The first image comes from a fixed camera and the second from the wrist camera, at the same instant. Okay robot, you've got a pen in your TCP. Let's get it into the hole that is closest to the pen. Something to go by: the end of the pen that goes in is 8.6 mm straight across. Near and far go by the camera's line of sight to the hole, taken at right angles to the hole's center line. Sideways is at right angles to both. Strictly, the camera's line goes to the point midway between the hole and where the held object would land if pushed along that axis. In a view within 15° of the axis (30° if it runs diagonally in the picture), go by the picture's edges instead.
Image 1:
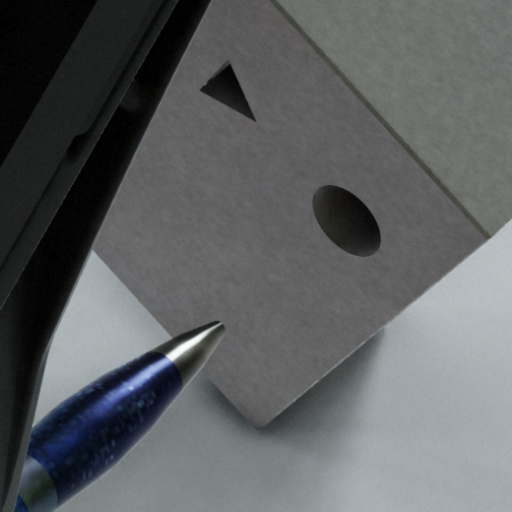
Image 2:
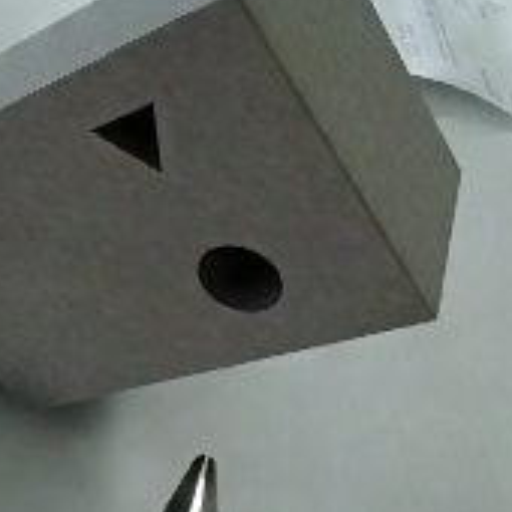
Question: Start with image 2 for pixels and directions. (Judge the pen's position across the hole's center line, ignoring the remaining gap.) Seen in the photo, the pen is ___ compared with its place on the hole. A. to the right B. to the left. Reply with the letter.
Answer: A
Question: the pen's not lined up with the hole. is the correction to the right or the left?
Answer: to the left
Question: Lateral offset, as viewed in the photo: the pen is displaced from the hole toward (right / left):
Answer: Right
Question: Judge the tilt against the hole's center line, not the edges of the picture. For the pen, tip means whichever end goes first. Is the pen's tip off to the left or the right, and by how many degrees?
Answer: The left, 5°
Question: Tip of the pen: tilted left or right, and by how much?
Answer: Left by 5°
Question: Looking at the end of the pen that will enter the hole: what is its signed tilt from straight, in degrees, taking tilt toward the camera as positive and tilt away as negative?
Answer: -9°
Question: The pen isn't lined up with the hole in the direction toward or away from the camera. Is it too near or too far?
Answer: Too near
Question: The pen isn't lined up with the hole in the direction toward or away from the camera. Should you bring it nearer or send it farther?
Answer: Farther
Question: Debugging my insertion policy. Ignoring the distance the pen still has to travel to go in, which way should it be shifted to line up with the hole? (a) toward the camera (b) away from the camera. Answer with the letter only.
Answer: b
